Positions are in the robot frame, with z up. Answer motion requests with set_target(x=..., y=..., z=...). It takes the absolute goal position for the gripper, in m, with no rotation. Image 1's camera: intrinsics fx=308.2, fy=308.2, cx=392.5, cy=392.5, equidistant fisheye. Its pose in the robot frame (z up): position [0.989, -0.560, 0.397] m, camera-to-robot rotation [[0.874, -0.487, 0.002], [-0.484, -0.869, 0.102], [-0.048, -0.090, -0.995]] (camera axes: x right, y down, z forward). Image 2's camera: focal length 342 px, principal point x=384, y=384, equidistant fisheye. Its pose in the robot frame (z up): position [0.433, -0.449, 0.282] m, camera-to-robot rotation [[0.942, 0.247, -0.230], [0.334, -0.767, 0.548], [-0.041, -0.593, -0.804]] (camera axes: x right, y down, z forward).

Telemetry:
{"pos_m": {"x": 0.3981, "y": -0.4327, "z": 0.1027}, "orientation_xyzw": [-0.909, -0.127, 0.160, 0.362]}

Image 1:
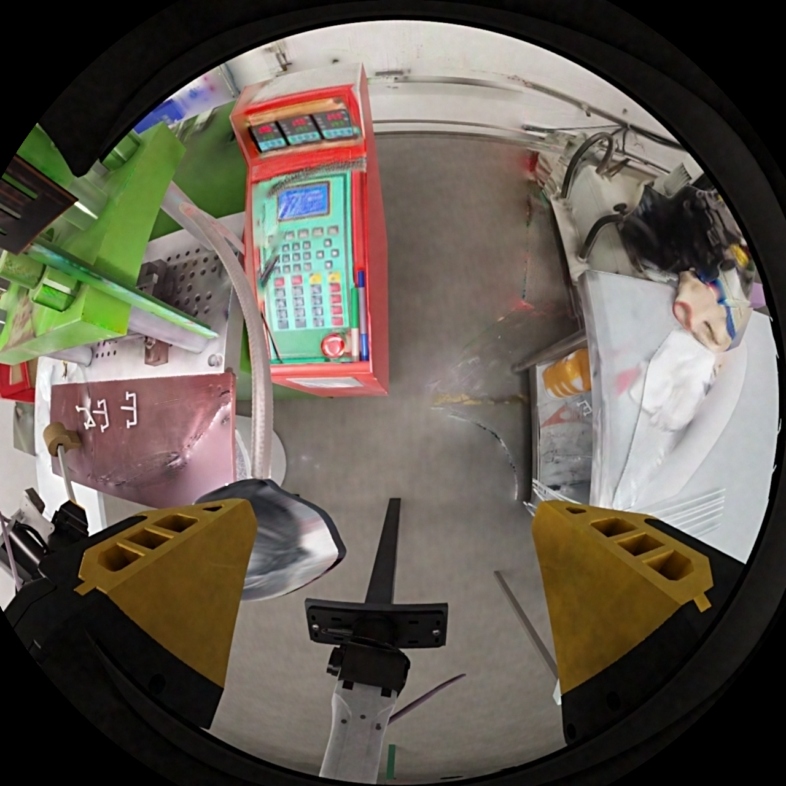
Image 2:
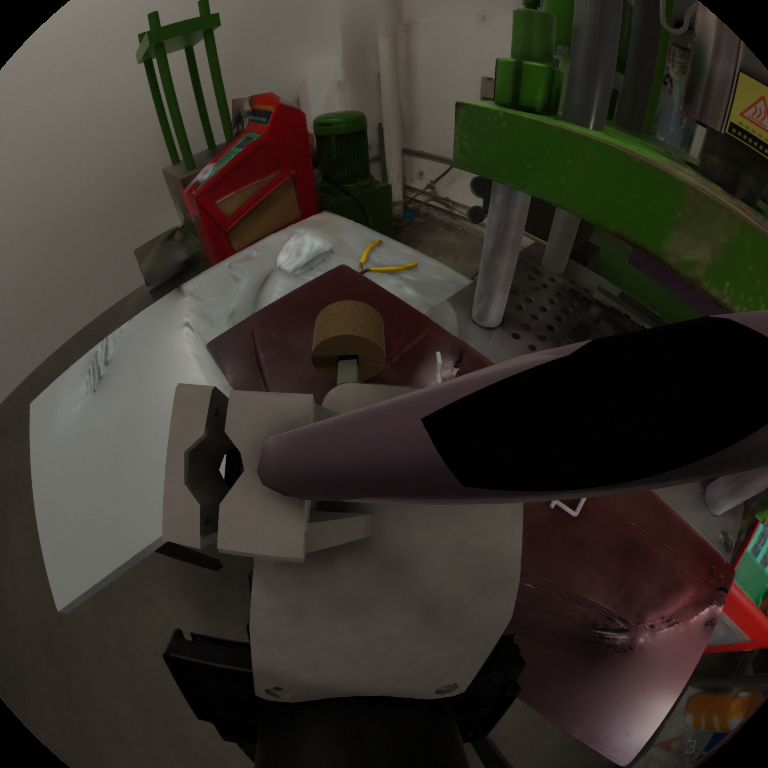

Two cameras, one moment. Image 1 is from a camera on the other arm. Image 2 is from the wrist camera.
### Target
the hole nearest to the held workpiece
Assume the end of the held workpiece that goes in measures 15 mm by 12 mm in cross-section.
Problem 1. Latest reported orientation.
[-0.909, -0.127, 0.160, 0.362]
